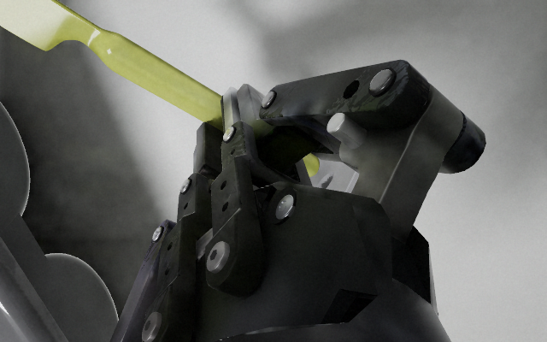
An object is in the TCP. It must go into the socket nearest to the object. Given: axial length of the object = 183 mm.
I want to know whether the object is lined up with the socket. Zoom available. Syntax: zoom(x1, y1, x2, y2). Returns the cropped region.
zoom(280, 140, 380, 240)
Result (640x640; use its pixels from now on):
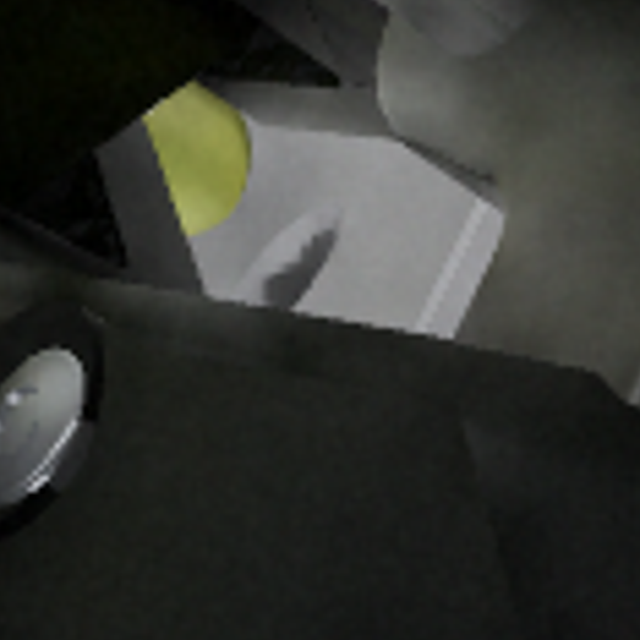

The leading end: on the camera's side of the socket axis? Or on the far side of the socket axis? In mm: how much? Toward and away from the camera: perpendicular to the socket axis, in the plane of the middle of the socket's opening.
2.2 mm to the far side

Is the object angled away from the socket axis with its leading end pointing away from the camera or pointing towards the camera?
away

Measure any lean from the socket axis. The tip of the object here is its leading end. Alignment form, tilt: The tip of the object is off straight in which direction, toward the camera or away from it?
The tip is off straight by 4° away from the camera.
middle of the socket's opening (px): (275, 282)
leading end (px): (217, 190)
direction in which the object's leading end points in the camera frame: [0.77, 0.43, 0.48]
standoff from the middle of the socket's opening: 6.8 mm
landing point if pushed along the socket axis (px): (287, 229)
